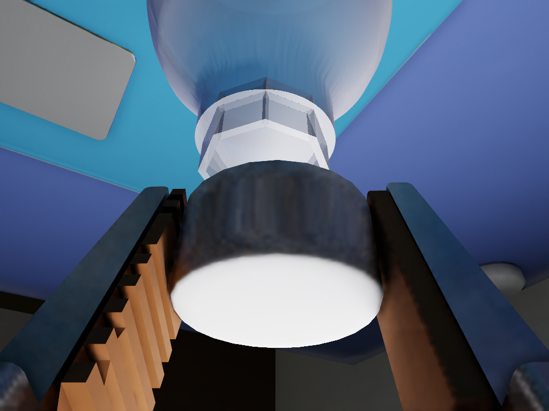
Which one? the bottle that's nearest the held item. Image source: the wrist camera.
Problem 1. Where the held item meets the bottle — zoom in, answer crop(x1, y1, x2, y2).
crop(130, 50, 440, 360)
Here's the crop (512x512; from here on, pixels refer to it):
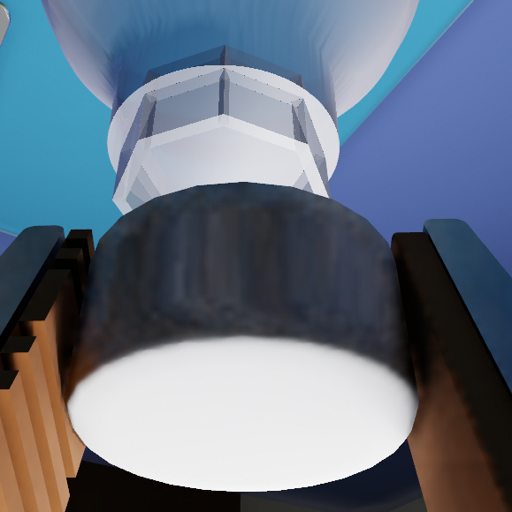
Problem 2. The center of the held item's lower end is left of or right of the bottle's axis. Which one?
right
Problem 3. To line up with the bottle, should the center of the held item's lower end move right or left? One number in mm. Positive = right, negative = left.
-2.3
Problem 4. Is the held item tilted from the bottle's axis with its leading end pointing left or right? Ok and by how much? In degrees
0°
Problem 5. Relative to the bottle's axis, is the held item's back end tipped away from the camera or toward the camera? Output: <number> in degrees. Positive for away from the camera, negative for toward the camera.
1
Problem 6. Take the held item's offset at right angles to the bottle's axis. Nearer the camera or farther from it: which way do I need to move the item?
Farther from it.
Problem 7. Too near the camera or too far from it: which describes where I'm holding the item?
Too near the camera.
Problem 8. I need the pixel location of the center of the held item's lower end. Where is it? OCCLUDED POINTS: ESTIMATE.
(243, 281)
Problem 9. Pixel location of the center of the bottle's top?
(222, 203)
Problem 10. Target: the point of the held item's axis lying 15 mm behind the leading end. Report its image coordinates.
(241, 422)
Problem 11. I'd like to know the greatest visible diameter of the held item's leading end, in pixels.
305 px
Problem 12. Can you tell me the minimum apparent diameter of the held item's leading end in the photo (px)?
185 px
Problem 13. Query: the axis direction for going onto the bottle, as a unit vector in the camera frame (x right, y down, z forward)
[0.00, -0.77, 0.63]
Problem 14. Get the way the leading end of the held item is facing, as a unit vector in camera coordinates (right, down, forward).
[0.01, -0.78, 0.63]
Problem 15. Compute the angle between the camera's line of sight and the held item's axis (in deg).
53°
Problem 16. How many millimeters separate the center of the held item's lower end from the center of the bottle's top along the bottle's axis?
12.4 mm
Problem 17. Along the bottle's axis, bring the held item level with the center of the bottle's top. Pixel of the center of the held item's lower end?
(243, 193)
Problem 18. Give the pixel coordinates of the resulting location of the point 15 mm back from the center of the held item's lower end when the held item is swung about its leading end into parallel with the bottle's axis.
(242, 421)
